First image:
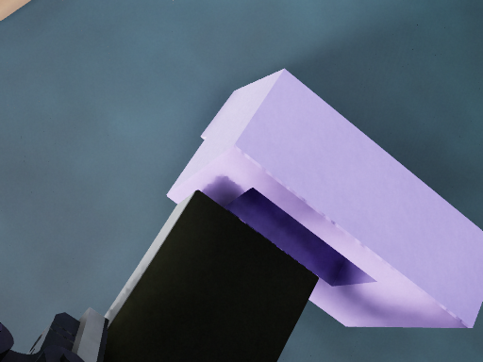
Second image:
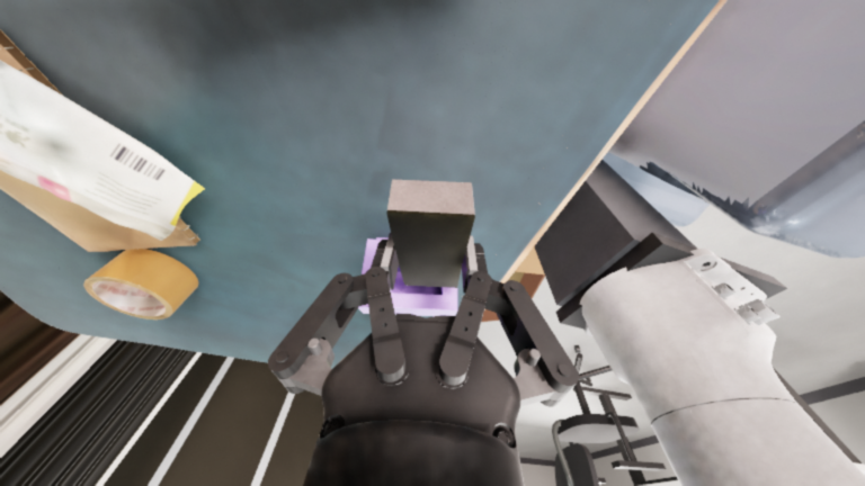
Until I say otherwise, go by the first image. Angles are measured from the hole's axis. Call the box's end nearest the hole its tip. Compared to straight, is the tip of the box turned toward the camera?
Yes
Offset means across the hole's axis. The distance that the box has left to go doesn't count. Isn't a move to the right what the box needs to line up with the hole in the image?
Yes
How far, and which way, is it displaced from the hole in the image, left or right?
15 mm left
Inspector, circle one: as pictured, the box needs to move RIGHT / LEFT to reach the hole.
Right
